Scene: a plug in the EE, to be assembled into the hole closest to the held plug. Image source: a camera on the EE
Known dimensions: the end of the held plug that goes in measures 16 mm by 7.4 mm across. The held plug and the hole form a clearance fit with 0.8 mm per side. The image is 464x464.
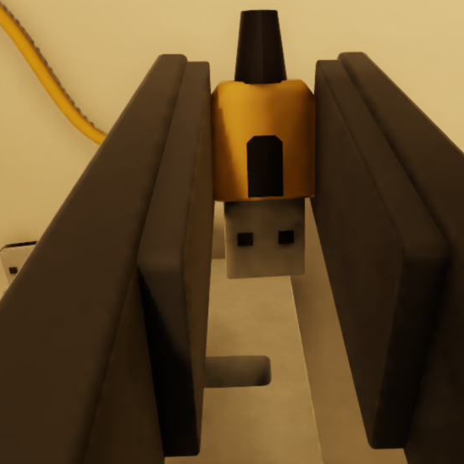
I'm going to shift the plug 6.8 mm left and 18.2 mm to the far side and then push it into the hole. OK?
No. Tilt the plug's back end 6 deg to the near side, pivoting on its leading end. Twist it 3 deg clockwise, as seen from its back end. Then make that move, and push it straight in.
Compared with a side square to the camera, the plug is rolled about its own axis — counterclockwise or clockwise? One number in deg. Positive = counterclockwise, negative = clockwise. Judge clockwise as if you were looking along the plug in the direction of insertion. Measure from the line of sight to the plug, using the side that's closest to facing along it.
+5
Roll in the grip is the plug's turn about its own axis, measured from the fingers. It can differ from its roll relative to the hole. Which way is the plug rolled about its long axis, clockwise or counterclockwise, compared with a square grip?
counterclockwise
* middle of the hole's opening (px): (229, 371)
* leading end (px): (265, 271)
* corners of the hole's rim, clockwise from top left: (188, 357), (269, 354), (272, 385), (184, 388)
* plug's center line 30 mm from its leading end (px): (260, 75)
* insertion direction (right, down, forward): [0.02, 0.96, 0.28]
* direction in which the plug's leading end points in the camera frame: [0.03, 0.99, 0.17]
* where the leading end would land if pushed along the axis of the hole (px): (267, 445)
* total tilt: 6 deg
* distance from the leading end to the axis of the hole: 19.5 mm
